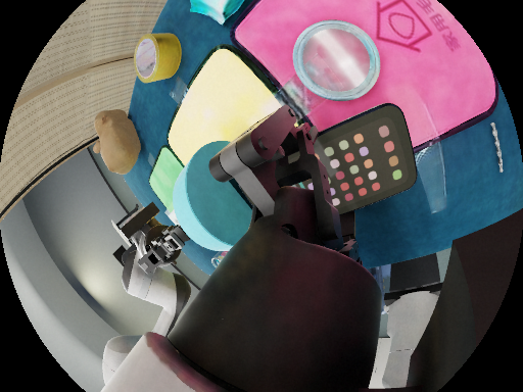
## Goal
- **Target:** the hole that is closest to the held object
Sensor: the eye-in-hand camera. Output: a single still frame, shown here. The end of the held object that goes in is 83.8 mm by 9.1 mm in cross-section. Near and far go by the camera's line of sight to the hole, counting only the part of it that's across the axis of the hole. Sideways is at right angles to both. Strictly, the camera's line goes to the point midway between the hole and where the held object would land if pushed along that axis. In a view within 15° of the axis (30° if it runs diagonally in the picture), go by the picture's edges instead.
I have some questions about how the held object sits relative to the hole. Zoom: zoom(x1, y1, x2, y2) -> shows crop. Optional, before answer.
zoom(120, 50, 420, 350)
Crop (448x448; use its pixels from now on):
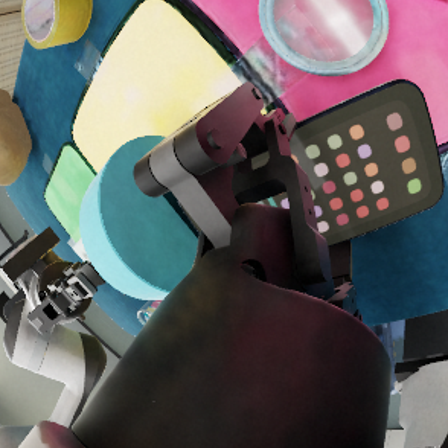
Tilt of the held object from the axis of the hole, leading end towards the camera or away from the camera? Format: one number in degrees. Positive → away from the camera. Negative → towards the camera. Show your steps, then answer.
Leading end at (202, 235)
50 mm back along its center line: (262, 211)
If it were straight, that would be at (253, 213)
The difference has a component of 10.5 px away from the camera
At about 0.88 px/mm, that's 10.5 / 0.88 = 11.9 mm
Its back end leans asin(11.9 / 50) = 14° that way, so its leading end points towards the camera
Final answer: -14
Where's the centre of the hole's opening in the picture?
(180, 208)
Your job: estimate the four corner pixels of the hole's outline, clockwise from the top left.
(141, 168), (150, 161), (216, 244), (210, 253)
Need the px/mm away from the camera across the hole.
1.0
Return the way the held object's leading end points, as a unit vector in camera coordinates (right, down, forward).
[-0.80, 0.35, 0.49]
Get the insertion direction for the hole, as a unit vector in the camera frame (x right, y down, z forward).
[-0.65, 0.32, 0.69]
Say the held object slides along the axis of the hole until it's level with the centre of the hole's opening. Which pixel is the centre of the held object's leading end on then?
(193, 239)
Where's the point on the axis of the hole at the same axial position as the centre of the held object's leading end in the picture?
(189, 203)
